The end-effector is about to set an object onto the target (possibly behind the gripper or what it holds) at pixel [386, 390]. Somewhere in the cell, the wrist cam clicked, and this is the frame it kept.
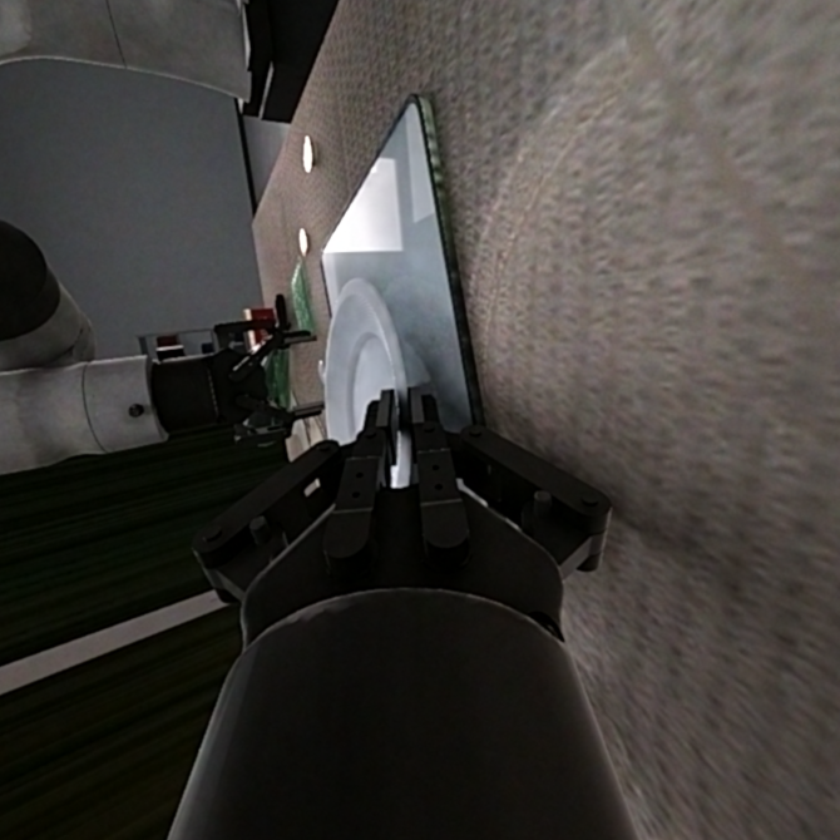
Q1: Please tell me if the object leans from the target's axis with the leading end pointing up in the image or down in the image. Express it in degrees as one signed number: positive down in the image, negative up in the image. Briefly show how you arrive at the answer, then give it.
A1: Leading end at (374, 410)
10 mm back along its center line: (361, 411)
If it were straight, that would be at (361, 413)
The difference has a component of 1.7 px up in the image
At about 1.38 px/mm, that's 1.7 / 1.38 = 1.2 mm
Its back end leans asin(1.2 / 10) = 7° that way, so its leading end points down in the image
Answer: 7
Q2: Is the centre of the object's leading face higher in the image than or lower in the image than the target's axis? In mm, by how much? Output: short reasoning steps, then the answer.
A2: Leading end at (374, 410), target at (386, 390)
Gap along the axis ≈ 14.3 mm
Pushed straight on, it lands at (392, 406)
Its miss has a component of 17.0 px down in the image
Scale that way ≈ 1.31 px/mm
Offset = 17.0 / 1.31 = 13.0 mm
Answer: 13.0 mm lower
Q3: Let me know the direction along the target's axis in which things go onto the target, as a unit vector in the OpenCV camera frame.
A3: [0.88, -0.16, 0.44]
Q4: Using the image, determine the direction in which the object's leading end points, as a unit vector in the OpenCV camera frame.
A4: [0.90, -0.04, 0.44]
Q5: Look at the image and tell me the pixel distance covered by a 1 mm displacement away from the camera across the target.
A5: 0.5
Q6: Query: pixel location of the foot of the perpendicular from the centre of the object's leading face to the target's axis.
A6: (368, 394)
